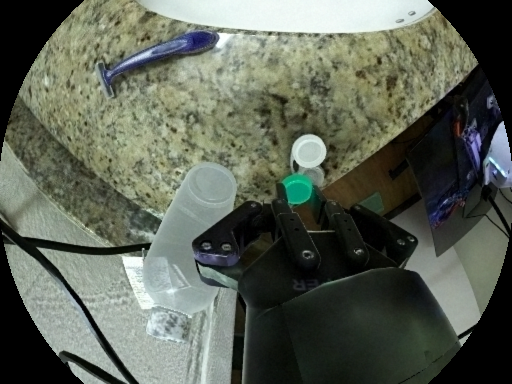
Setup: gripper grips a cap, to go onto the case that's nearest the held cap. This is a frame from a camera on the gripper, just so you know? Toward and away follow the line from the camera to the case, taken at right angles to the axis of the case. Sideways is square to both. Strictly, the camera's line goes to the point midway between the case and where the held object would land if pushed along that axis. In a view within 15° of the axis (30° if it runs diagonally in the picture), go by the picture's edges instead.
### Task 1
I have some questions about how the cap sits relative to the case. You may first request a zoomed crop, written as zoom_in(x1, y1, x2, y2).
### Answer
zoom_in(240, 130, 340, 230)
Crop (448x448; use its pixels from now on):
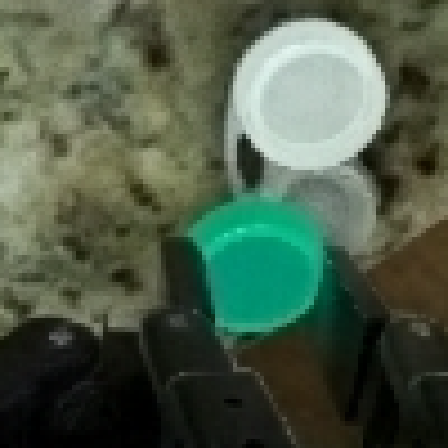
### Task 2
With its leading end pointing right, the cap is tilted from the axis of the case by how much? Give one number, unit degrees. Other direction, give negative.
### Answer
1.3
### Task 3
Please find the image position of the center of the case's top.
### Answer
(318, 224)
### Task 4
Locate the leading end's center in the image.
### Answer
(251, 256)
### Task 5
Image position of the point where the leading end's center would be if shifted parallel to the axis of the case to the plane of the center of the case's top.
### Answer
(244, 230)
